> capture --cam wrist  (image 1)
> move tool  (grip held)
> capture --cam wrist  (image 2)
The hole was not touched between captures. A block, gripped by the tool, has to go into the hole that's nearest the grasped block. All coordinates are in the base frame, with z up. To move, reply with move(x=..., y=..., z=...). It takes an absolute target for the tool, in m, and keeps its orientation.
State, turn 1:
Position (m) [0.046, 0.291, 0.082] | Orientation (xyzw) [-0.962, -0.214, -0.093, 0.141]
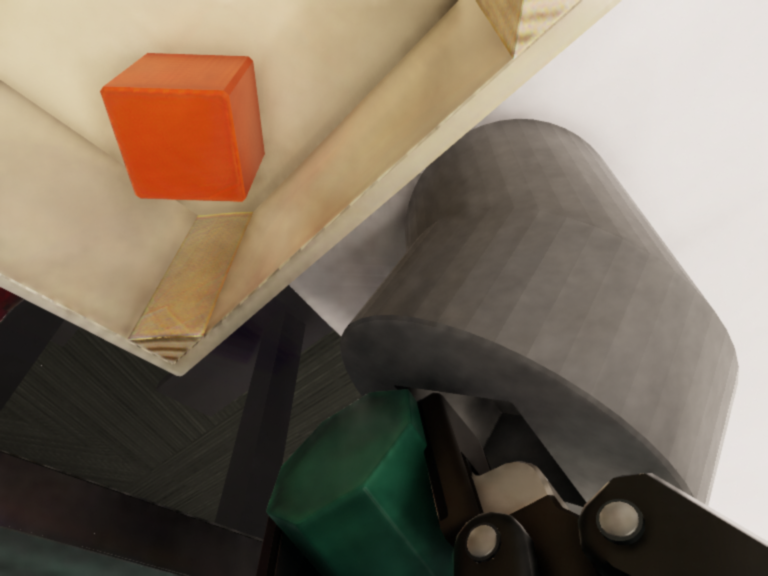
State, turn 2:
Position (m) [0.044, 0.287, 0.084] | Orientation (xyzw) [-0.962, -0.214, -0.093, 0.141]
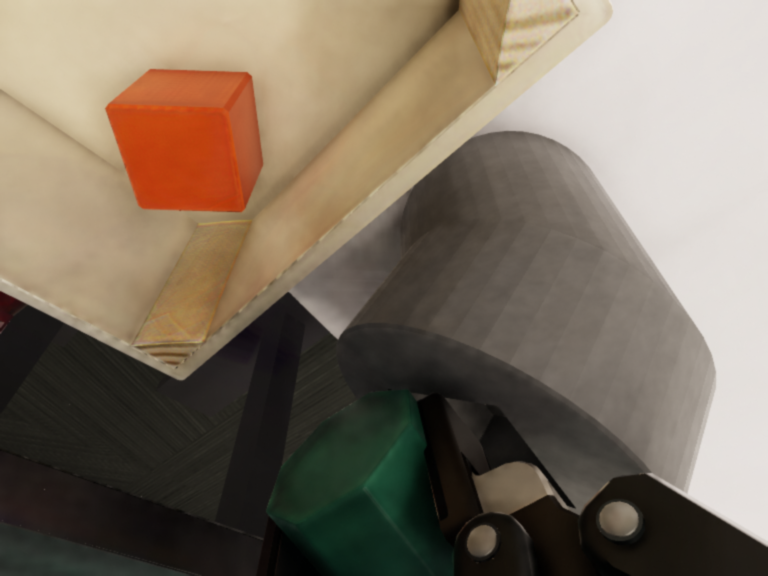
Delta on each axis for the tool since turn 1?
[-0.002, -0.004, 0.002]
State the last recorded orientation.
[-0.962, -0.214, -0.093, 0.141]
